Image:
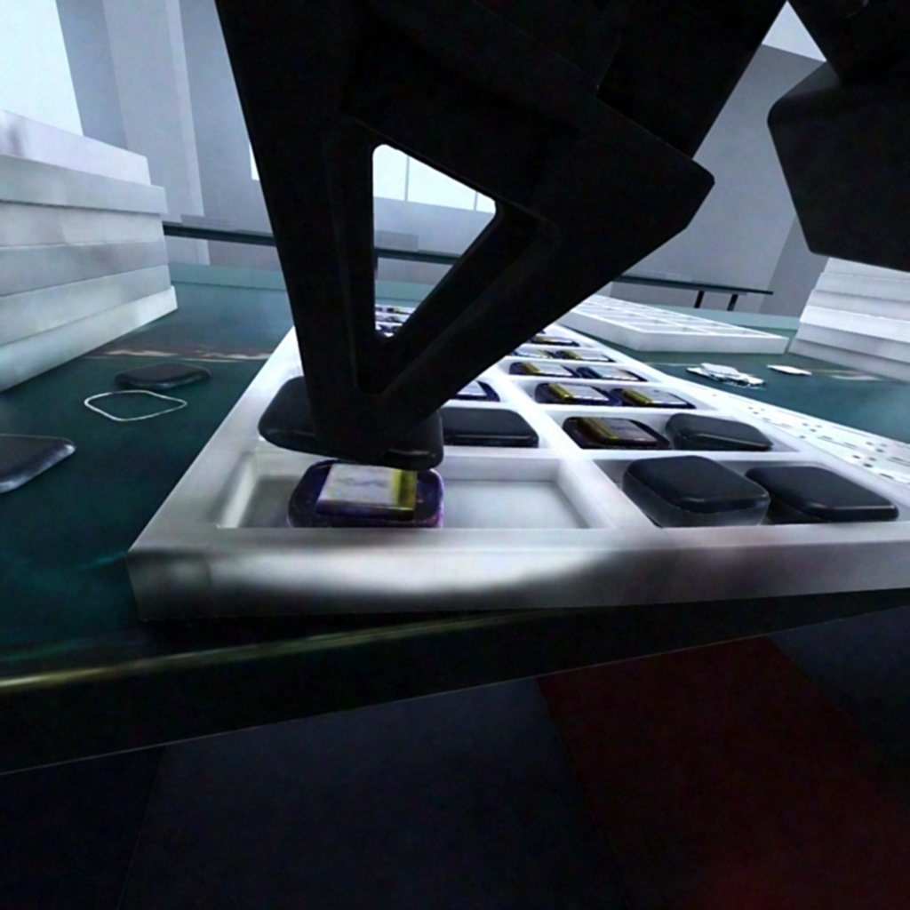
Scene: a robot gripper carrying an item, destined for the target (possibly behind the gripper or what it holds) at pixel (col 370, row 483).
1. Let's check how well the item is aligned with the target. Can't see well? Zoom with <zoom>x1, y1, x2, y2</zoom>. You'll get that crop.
<zoom>170, 340, 470, 640</zoom>
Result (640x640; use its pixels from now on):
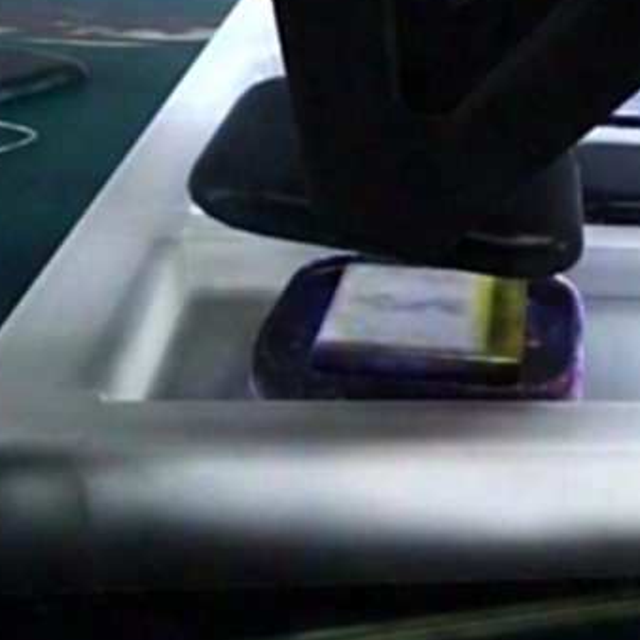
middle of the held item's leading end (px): x=403, y=175
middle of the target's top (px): x=428, y=305
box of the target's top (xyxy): [307, 258, 527, 360]
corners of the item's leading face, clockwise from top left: x=253, y=78, x=576, y=144, x=587, y=294, x=160, y=219
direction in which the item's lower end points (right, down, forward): [-0.25, 0.83, 0.50]
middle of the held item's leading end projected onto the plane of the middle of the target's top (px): x=400, y=350
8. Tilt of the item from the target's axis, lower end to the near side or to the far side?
far side
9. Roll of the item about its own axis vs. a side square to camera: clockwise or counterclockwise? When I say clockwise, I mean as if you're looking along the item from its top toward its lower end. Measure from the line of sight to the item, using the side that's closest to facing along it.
clockwise
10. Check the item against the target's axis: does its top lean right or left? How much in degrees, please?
right, 7 deg
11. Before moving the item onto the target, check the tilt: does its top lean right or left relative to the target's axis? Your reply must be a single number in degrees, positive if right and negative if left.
+7
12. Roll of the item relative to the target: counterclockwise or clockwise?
counterclockwise
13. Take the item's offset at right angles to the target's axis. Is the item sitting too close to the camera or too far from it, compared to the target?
Too close
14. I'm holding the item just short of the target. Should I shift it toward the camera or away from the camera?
I should shift it away from the camera.
